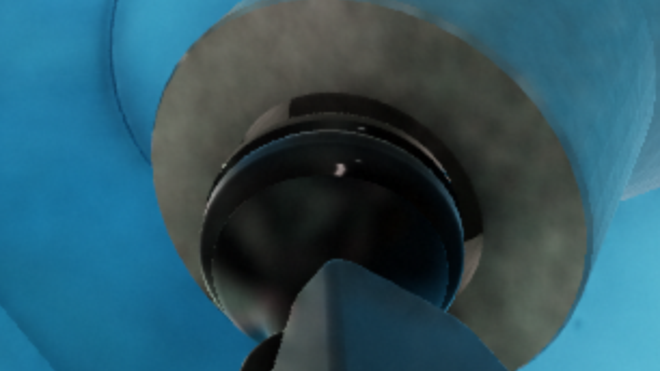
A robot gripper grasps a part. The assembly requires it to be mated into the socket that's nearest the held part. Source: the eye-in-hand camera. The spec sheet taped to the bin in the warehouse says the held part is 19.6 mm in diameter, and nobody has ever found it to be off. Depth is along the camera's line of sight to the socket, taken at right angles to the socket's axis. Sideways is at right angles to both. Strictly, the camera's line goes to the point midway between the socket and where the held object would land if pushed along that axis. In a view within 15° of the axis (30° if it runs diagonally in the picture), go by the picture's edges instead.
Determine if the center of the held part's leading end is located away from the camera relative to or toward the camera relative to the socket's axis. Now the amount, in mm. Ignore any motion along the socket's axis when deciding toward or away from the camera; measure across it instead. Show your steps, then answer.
Leading end at (332, 217), socket at (351, 213)
Gap along the axis ≈ 3.5 mm
Pushed straight in, it lands at (348, 195)
Its miss has a component of 12.0 px toward the camera
Scale that way ≈ 9.97 px/mm
Offset = 12.0 / 9.97 = 1.2 mm
=> toward, 1.2 mm
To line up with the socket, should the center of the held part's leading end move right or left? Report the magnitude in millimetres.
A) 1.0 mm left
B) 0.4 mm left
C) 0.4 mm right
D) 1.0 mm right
D
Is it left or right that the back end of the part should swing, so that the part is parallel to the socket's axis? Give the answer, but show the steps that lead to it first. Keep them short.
Leading end at (332, 217)
10 mm back along its center line: (326, 296)
If it were straight, that would be at (280, 287)
The difference has a component of 42.6 px right
At about 14.15 px/mm, that's 42.6 / 14.15 = 3.0 mm
Its back end leans asin(3.0 / 10) = 17° that way, so its leading end points left
=> left
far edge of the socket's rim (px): (293, 292)
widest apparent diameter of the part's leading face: 253 px
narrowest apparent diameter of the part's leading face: 207 px
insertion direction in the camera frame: [0.46, -0.49, 0.74]
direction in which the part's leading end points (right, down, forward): [0.14, -0.54, 0.83]
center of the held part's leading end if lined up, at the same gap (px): (335, 235)
